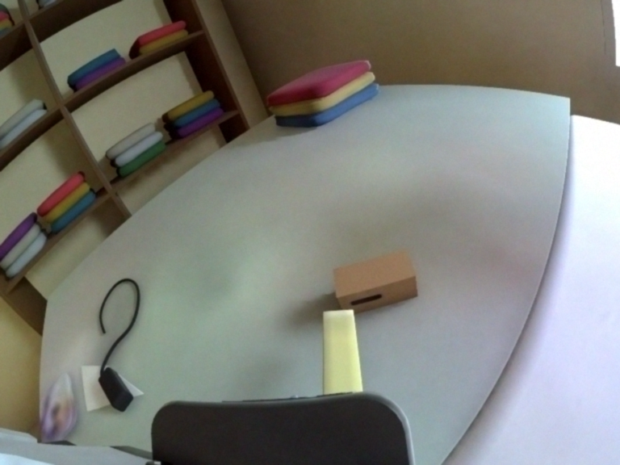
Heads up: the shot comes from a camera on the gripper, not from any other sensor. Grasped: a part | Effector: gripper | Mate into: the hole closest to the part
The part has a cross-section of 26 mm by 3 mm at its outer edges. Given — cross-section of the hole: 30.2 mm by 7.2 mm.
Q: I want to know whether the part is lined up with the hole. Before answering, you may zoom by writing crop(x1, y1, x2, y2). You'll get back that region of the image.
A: crop(250, 260, 420, 430)
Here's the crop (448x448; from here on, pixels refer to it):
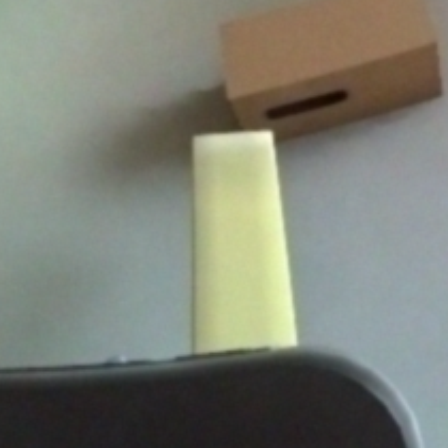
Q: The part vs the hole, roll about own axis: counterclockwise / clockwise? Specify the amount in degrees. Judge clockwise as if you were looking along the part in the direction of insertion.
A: clockwise, 13°
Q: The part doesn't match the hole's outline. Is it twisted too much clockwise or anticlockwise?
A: clockwise
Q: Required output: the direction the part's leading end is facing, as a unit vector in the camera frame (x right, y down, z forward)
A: [0.03, -0.44, 0.90]
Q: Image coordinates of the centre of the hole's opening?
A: (306, 105)
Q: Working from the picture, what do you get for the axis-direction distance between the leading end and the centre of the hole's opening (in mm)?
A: 19.2 mm
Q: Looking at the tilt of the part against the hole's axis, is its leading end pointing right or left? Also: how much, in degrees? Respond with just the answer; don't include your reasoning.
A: right, 1°
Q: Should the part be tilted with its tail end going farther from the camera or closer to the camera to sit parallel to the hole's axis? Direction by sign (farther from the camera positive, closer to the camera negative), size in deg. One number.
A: 12
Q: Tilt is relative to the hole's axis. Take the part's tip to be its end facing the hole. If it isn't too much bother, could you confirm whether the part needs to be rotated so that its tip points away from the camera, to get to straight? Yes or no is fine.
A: No
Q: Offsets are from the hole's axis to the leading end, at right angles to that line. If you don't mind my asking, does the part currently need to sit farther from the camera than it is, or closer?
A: farther
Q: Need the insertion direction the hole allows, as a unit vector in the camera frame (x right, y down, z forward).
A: [-0.03, -0.61, 0.79]
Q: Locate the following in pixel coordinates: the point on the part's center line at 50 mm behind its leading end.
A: (239, 254)
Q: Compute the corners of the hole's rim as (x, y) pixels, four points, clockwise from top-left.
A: (263, 110), (346, 88), (348, 99), (268, 121)
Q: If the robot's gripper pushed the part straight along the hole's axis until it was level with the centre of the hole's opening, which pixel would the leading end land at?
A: (226, 92)
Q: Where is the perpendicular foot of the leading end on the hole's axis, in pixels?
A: (315, 148)
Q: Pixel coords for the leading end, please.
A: (231, 136)
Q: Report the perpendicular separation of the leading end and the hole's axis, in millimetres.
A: 31.1 mm
